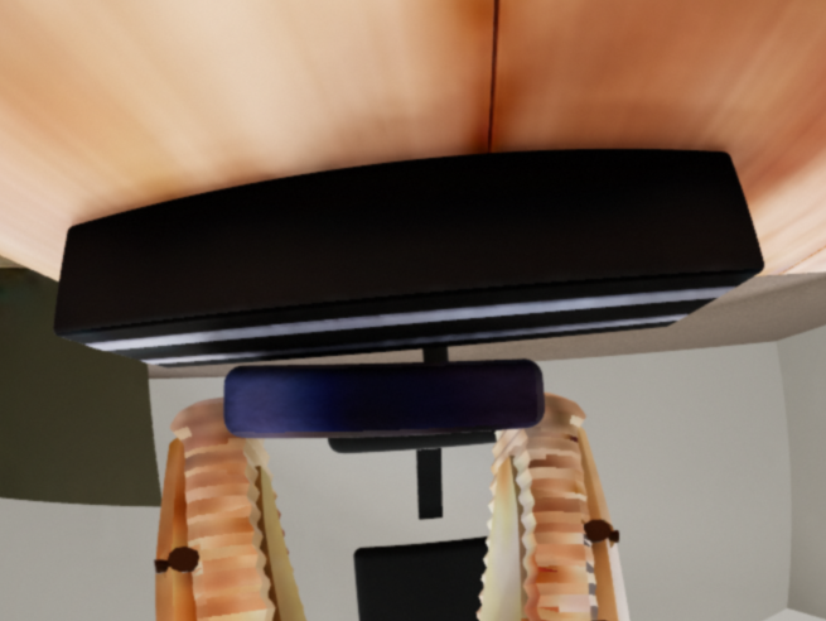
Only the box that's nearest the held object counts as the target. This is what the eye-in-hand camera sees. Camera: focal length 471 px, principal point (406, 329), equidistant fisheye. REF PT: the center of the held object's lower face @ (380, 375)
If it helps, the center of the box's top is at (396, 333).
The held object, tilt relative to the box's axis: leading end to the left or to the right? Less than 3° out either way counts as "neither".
neither

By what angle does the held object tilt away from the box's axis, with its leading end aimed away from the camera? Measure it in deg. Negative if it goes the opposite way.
-0.4

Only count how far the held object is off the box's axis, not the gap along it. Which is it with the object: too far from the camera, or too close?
Too far from the camera, 27.4 mm.

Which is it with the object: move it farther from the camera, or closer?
Move it closer to the camera, 27.4 mm.

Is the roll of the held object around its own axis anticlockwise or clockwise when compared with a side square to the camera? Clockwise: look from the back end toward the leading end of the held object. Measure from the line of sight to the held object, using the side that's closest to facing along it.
clockwise

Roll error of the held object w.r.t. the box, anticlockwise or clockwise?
clockwise

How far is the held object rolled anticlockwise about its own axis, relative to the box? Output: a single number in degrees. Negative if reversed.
-11.9

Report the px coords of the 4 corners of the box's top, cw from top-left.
(50, 337), (768, 271), (669, 328), (166, 370)

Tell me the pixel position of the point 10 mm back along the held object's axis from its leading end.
(382, 409)

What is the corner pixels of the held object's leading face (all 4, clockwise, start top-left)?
(226, 363), (539, 356), (484, 380), (266, 386)

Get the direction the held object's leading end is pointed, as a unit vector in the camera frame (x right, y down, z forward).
[-0.04, -0.98, 0.22]

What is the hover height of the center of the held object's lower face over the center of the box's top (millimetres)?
6.1

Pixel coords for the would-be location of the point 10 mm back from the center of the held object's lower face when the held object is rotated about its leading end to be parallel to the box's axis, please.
(382, 409)

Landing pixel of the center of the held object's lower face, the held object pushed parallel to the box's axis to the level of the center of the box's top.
(379, 354)
